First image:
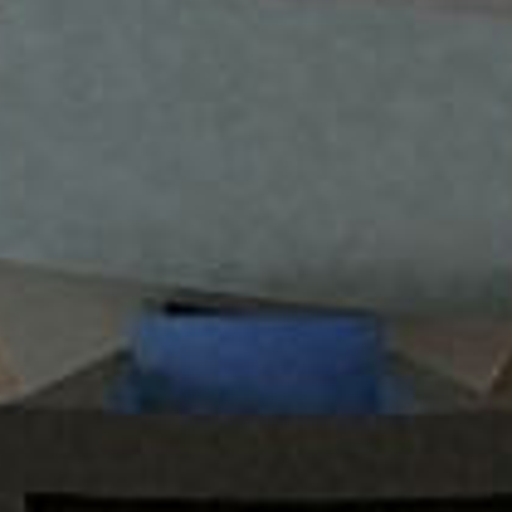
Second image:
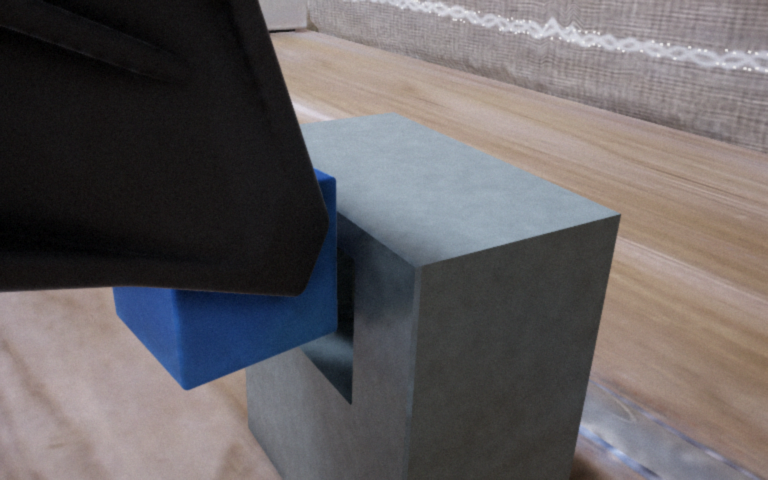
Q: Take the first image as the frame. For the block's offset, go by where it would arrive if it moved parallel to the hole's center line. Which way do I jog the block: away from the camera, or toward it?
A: away
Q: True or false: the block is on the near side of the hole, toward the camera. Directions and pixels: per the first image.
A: True
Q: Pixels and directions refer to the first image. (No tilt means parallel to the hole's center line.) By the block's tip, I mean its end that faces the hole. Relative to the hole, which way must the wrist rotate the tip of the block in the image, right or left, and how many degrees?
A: Right, 7 degrees
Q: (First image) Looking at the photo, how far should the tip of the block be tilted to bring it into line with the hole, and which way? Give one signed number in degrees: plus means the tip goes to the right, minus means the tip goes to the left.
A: 7°
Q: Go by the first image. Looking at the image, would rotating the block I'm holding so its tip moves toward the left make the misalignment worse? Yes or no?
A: Yes
